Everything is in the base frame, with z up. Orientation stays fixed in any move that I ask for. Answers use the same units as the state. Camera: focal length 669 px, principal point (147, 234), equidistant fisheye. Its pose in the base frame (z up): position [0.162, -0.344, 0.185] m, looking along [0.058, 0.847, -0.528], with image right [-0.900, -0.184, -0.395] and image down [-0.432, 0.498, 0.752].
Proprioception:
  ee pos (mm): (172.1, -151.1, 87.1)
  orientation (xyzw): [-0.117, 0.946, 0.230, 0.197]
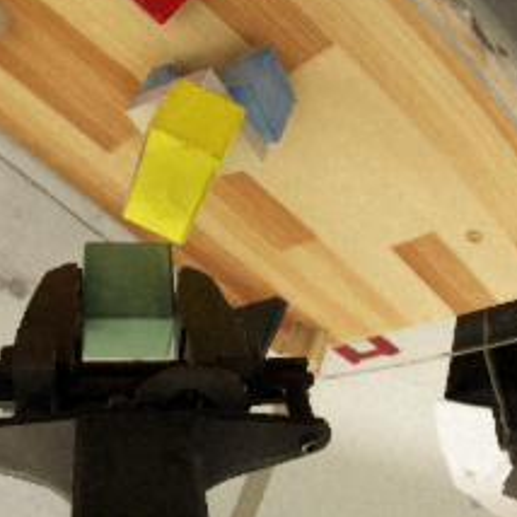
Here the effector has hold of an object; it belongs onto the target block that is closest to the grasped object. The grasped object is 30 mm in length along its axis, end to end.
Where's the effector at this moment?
(172.1, -151.1, 87.1)

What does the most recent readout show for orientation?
[-0.117, 0.946, 0.230, 0.197]
